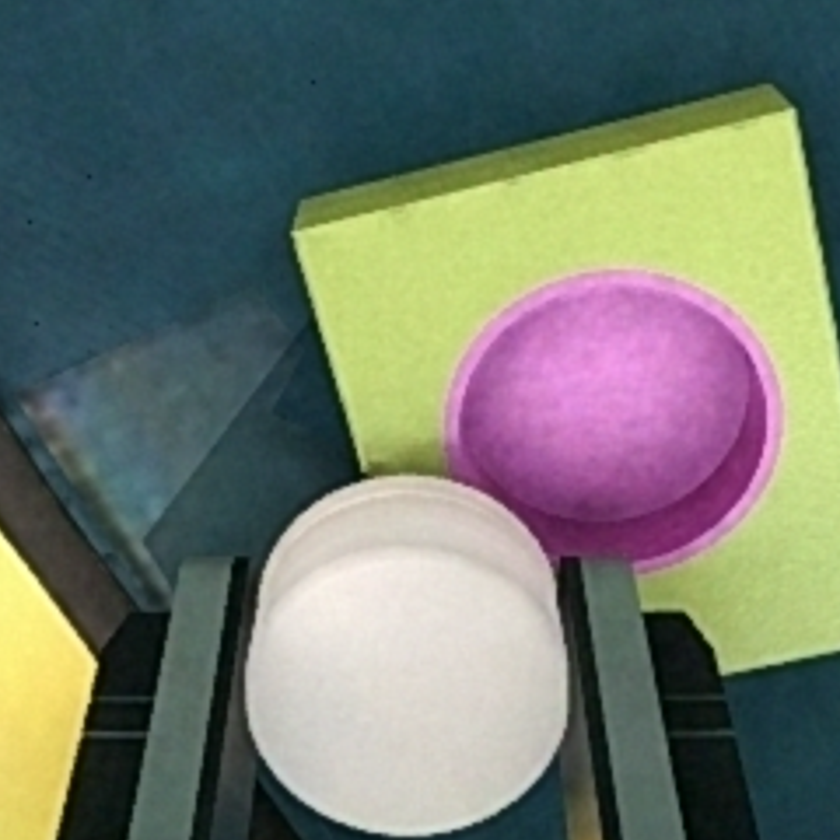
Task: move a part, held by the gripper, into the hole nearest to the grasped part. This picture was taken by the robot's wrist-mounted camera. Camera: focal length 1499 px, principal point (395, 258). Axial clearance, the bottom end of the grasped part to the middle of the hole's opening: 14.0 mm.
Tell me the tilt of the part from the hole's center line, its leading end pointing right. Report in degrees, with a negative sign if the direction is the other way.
-1

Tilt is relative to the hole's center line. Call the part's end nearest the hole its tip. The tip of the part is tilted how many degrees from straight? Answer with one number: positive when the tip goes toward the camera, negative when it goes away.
-3°

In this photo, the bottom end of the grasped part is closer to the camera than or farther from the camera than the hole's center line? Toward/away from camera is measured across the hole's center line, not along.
farther

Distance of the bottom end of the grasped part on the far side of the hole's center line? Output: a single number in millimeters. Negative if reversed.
12.2
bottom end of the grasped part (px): (407, 612)
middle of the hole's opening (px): (612, 429)
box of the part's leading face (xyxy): [259, 475, 557, 742]
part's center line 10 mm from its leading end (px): (407, 662)
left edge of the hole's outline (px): (459, 445)
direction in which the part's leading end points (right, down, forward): [0.01, -0.28, 0.96]
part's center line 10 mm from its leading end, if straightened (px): (406, 667)
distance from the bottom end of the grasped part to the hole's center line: 27.3 mm
